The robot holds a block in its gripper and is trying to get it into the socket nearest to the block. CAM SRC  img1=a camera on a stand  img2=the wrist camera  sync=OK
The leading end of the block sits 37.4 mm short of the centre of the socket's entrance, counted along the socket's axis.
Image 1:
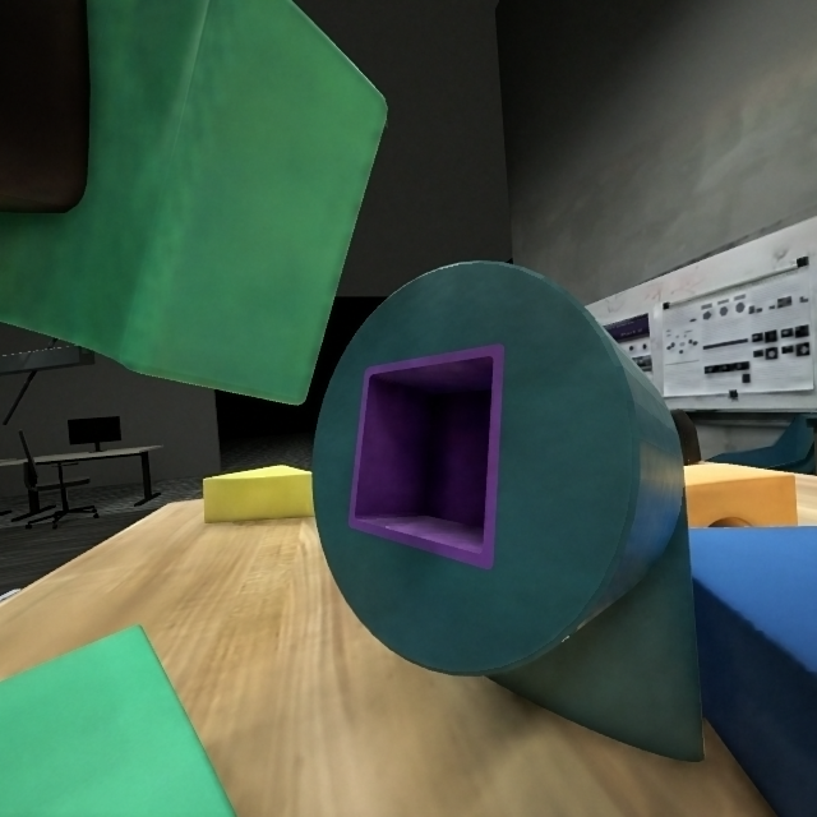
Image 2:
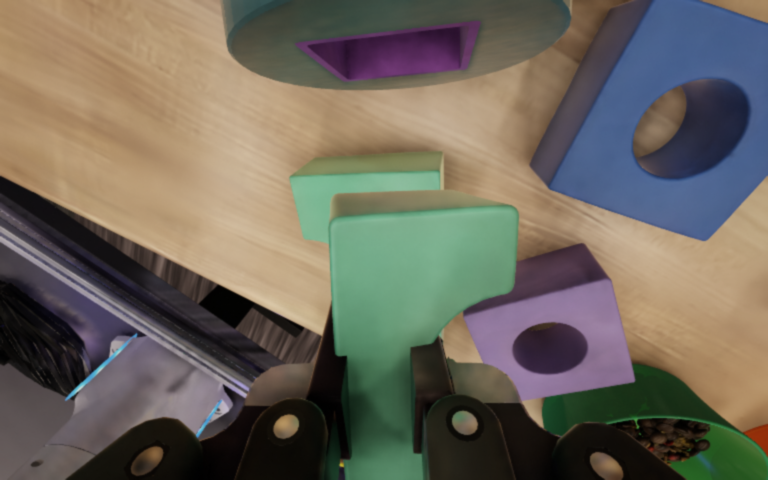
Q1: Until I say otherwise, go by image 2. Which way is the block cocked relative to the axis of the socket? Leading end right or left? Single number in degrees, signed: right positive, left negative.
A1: +1
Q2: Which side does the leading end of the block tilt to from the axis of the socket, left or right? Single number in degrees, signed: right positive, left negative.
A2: +1
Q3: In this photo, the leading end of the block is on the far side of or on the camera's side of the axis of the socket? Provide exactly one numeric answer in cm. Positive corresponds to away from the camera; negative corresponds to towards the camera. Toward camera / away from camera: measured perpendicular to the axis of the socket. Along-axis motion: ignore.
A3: -2.6
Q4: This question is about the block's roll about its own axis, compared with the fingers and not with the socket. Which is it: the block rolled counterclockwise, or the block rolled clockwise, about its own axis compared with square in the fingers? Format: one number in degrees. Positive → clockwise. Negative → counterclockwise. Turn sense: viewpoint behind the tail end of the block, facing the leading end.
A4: +9
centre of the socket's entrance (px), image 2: (395, 58)
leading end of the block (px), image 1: (292, 269)
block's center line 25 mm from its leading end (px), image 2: (408, 292)
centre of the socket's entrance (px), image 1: (414, 447)
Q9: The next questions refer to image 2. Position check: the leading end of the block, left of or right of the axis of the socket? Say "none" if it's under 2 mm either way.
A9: none
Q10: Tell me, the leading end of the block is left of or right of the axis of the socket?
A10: right
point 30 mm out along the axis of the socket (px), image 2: (399, 163)
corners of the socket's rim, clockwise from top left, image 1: (369, 374), (493, 354), (482, 555), (353, 519)
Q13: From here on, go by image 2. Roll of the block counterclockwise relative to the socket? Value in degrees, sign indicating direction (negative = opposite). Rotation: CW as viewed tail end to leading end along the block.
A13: -17
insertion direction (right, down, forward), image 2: [-0.06, -0.97, -0.23]
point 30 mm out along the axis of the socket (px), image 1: (298, 430)
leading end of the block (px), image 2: (406, 196)
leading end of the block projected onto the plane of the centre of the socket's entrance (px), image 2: (399, 23)
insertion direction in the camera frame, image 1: [0.69, 0.17, 0.71]
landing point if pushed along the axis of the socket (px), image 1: (437, 340)
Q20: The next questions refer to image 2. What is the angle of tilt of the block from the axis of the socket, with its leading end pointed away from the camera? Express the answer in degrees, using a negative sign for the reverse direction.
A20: 0
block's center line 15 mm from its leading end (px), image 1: (187, 218)
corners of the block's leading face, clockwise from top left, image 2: (330, 193), (455, 187), (520, 200), (326, 210)
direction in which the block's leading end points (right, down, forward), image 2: [-0.03, -0.97, -0.23]
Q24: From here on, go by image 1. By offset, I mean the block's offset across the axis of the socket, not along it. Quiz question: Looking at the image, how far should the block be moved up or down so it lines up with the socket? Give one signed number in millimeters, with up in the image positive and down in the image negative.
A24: -26 mm
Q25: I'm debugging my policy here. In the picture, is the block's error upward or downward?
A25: Upward
